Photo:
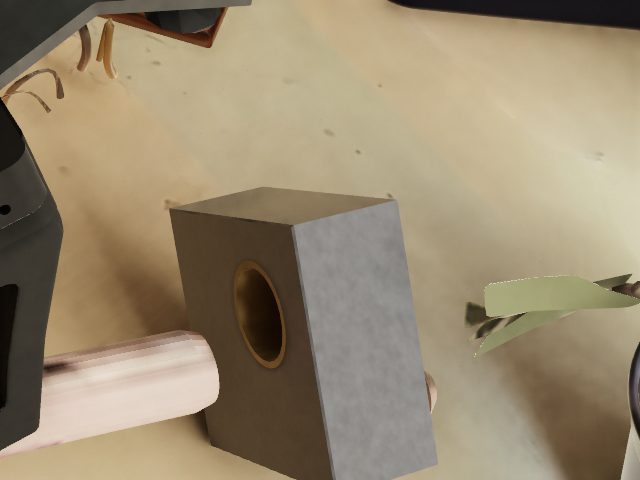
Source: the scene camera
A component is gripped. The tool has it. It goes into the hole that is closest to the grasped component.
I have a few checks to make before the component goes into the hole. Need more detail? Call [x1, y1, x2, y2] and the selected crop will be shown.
[0, 110, 370, 480]
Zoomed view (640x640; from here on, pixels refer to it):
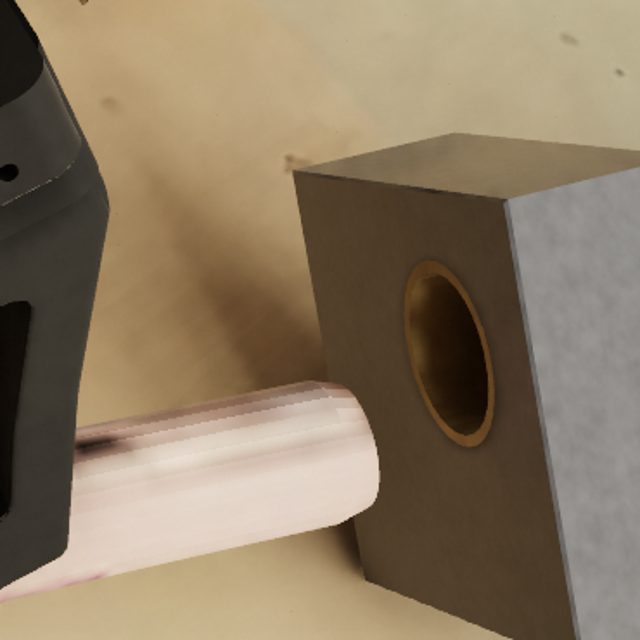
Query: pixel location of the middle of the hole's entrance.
[448, 353]
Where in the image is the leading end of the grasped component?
[350, 445]
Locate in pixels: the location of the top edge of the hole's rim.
[425, 272]
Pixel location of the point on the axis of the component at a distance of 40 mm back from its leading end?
[118, 507]
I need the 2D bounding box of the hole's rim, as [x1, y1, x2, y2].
[409, 272, 488, 435]
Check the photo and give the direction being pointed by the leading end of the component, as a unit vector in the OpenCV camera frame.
[0.86, -0.21, 0.46]
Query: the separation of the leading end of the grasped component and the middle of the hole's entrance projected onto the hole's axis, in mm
17.0 mm
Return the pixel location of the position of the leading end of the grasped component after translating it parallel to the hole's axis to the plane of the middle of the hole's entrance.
[443, 419]
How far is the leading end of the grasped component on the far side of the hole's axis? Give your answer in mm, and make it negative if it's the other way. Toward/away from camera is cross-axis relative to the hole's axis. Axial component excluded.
8.7
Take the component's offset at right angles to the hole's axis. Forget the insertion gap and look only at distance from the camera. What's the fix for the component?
Move it toward the camera.
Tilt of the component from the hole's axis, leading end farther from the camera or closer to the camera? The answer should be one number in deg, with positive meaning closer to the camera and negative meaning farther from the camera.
0
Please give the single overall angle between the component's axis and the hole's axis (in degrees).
1 degree
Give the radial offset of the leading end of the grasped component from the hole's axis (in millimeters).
13.2 mm
